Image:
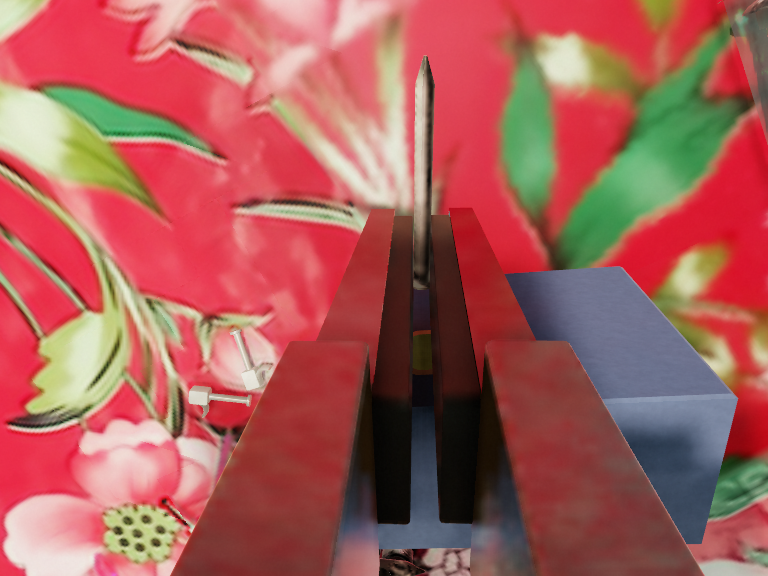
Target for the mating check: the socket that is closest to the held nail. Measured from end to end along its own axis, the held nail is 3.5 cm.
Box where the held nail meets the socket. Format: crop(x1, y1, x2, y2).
crop(200, 30, 610, 440)
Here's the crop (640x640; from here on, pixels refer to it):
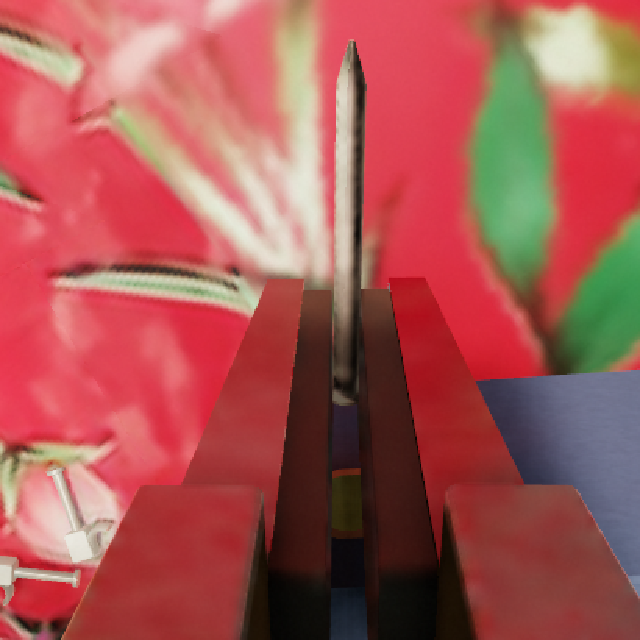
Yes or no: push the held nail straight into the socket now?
No. Swing the held nail's rear end 5° left and 6° farther from the camera, pivoting on its leading end. Move the held nail 0.0083 m closer to the camera. Then slide it straight in.
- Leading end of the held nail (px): (345, 395)
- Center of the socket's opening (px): (354, 500)
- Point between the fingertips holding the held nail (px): (345, 354)
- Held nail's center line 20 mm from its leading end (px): (348, 212)
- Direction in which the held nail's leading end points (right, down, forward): [0.02, 0.84, 0.54]
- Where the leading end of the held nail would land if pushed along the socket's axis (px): (350, 459)
